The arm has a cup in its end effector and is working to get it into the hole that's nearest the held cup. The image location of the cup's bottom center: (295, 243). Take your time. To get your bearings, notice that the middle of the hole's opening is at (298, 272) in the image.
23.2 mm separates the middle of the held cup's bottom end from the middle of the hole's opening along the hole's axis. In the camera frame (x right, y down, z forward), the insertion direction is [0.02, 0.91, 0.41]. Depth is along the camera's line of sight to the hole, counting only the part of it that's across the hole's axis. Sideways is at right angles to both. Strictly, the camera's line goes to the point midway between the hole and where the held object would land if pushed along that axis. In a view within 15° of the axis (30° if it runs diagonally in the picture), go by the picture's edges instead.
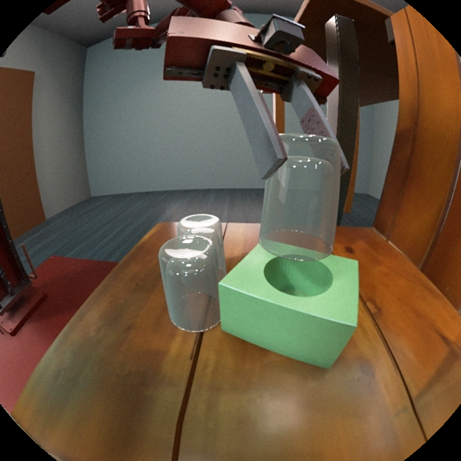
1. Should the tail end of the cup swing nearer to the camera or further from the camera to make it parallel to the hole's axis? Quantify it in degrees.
nearer, 4 deg
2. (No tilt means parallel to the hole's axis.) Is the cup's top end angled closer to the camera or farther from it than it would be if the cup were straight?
It's angled farther from the camera.
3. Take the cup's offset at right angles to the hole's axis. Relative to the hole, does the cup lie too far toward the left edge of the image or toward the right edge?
It lies too far toward the left edge.
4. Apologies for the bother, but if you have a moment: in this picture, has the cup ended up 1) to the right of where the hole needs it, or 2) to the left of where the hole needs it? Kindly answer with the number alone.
2
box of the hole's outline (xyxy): [263, 254, 333, 297]
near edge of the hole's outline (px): (294, 296)
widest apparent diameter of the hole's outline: 70 px
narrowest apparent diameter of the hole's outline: 41 px
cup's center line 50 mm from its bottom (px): (304, 165)
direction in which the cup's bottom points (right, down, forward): [-0.02, 0.94, 0.34]
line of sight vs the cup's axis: 68 deg
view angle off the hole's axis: 55 deg
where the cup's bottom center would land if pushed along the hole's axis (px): (291, 272)
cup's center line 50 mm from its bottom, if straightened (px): (303, 165)
